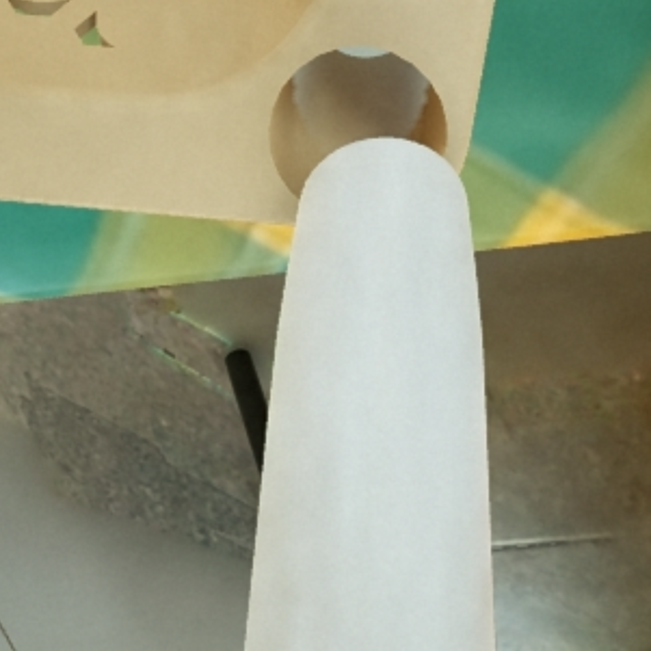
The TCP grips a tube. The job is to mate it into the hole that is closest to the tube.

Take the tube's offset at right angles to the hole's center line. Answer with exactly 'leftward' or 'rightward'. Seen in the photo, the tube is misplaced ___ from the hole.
rightward
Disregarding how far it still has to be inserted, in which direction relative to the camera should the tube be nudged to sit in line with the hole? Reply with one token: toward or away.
toward
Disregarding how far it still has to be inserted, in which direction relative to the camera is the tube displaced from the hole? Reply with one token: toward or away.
away
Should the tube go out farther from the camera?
No
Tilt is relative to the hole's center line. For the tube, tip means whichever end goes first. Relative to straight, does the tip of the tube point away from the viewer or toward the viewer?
toward
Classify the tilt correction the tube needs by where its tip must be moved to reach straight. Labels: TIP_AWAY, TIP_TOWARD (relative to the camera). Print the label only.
TIP_AWAY
